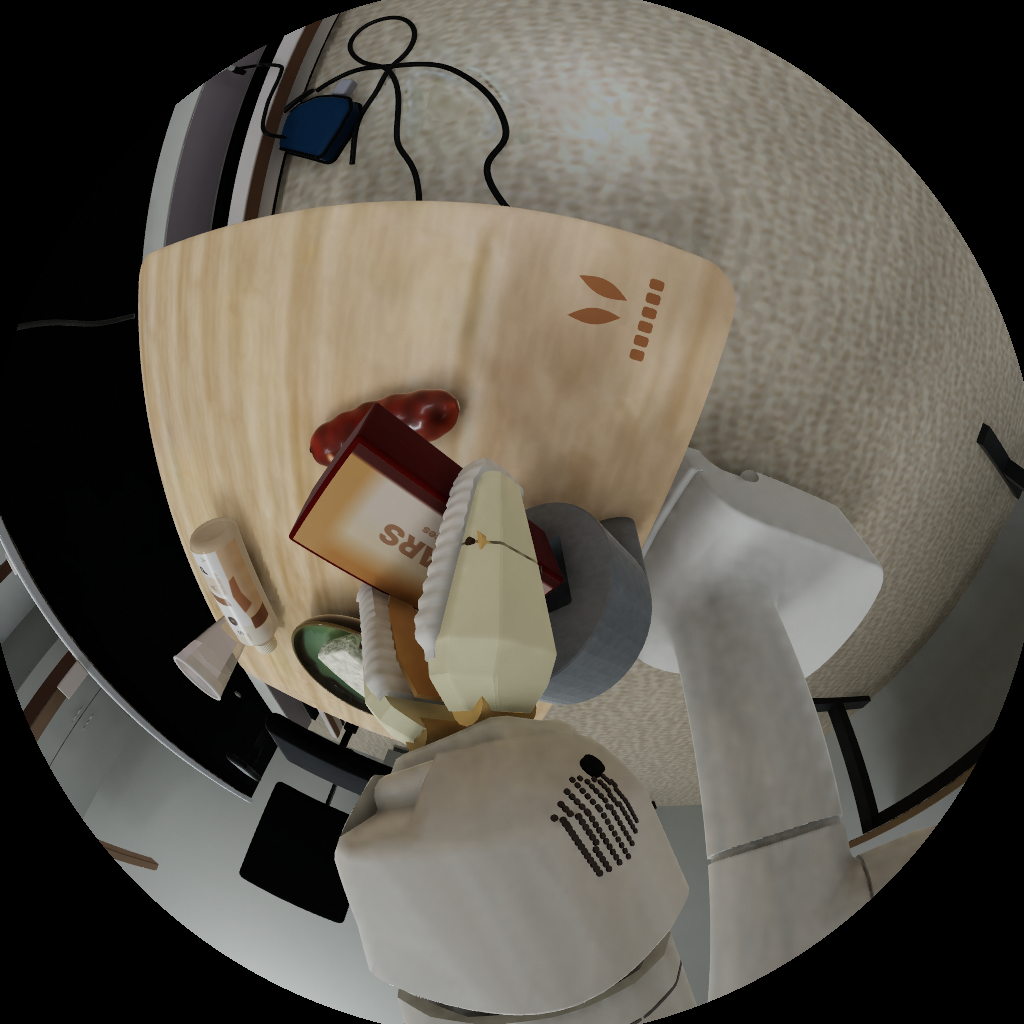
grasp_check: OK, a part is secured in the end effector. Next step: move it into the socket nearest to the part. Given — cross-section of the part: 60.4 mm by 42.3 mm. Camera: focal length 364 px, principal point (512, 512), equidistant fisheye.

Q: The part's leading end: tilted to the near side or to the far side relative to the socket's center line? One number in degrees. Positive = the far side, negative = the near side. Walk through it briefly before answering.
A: Leading end at (515, 587)
50 mm back along its center line: (446, 544)
If it were straight, that would be at (449, 547)
The difference has a component of 4.4 px to the far side
At about 1.01 px/mm, that's 4.4 / 1.01 = 4.4 mm
Its back end leans asin(4.4 / 50) = 5° that way, so its leading end points to the near side
=> -5
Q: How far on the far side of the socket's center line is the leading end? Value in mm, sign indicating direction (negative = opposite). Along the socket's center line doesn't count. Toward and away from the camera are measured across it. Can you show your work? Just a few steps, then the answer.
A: Leading end at (515, 587), socket at (519, 589)
Gap along the axis ≈ 3.5 mm
Pushed straight in, it lands at (519, 589)
Its miss has a component of 0.5 px to the far side
Scale that way ≈ 1.19 px/mm
Offset = 0.5 / 1.19 = 0.4 mm
=> 0.4
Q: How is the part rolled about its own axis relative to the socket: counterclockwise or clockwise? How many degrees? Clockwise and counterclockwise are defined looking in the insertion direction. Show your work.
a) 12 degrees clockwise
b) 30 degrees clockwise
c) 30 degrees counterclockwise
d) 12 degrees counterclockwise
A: Across its leading end, its midline runs from (479, 615) to (555, 554)
Matched to the socket, that would run from (479, 606) to (557, 563)
So it's rolled about 12° counterclockwise
=> d
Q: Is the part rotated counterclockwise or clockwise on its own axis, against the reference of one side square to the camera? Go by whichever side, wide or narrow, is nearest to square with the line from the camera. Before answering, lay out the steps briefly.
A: Across its leading end, its midline runs from (479, 615) to (555, 554)
Square to the camera, that would run from (487, 631) to (542, 541)
So it's rolled about 31° clockwise
=> clockwise
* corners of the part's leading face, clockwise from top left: (476, 590), (545, 531), (566, 581), (484, 643)
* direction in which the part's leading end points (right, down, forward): [0.69, 0.53, 0.50]
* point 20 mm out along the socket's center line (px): (496, 575)
